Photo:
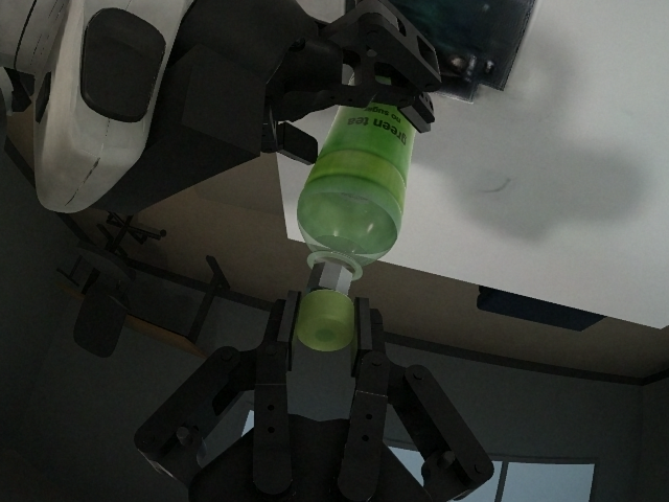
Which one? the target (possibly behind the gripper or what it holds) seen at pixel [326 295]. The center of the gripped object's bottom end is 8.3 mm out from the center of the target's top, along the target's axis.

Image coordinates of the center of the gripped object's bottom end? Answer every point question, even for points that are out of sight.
x=326, y=309
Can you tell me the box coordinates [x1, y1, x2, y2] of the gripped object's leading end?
[299, 289, 354, 327]
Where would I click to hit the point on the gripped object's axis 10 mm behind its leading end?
x=325, y=323
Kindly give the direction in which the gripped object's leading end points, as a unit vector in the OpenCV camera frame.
[0.04, -0.60, 0.80]
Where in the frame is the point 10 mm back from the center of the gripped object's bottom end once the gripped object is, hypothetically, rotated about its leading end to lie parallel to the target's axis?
x=321, y=326
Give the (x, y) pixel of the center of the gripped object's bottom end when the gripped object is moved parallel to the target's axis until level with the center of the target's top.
x=330, y=295
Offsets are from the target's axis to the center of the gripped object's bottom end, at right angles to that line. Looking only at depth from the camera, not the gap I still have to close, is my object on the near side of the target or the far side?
It's on the near side.
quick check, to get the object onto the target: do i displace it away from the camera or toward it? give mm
away from the camera, 2.5 mm
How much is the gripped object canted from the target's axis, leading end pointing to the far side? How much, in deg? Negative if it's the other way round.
24
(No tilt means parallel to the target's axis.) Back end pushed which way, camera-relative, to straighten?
Away from the camera.
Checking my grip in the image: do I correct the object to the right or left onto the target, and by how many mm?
Left, 2.4 mm
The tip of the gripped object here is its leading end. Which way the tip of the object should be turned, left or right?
It should be turned to the right.
